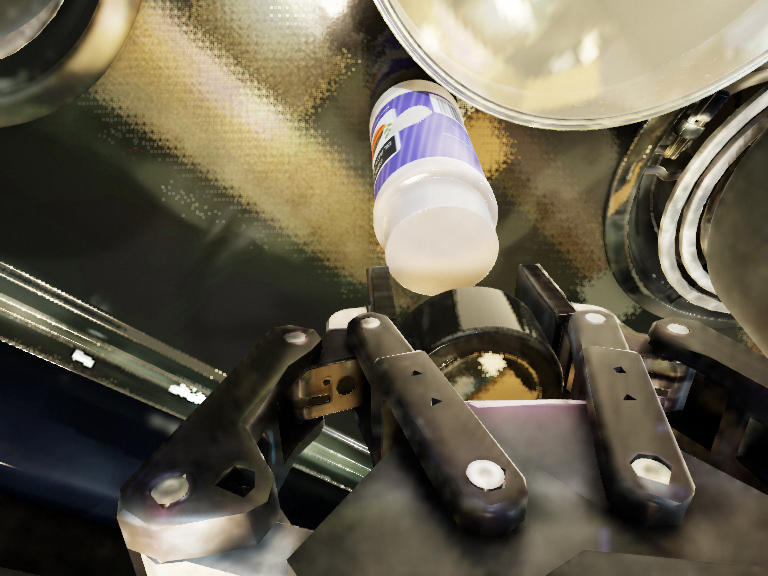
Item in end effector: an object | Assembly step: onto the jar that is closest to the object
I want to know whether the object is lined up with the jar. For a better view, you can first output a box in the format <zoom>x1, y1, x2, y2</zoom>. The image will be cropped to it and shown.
<zoom>310, 150, 640, 480</zoom>
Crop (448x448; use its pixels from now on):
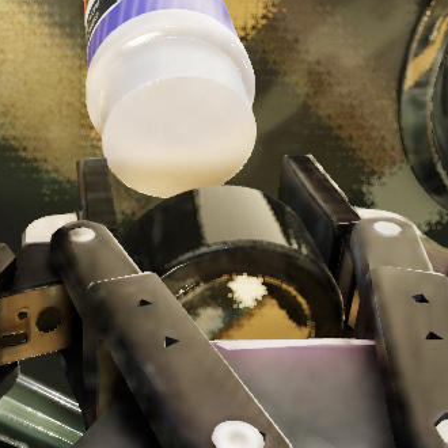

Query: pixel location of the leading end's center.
[212, 271]

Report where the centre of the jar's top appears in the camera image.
[178, 142]

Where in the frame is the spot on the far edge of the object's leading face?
[228, 343]

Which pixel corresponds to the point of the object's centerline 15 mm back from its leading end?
[226, 317]

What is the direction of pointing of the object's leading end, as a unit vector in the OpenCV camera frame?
[-0.04, -0.50, 0.86]

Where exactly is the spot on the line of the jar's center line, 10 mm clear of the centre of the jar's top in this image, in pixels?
[184, 168]

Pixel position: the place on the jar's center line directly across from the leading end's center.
[198, 239]

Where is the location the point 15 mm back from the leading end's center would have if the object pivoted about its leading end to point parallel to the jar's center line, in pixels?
[224, 327]

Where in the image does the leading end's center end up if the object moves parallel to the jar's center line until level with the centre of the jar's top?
[192, 173]

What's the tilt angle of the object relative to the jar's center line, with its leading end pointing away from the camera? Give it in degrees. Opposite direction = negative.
11.2

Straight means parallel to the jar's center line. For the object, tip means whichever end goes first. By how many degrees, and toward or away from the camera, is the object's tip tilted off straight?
11.2 degrees, away from the camera.

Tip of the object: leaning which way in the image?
Left

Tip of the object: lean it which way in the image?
Right

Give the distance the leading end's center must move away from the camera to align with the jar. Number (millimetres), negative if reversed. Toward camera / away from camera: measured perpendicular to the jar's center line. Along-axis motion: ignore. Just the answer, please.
-10.9
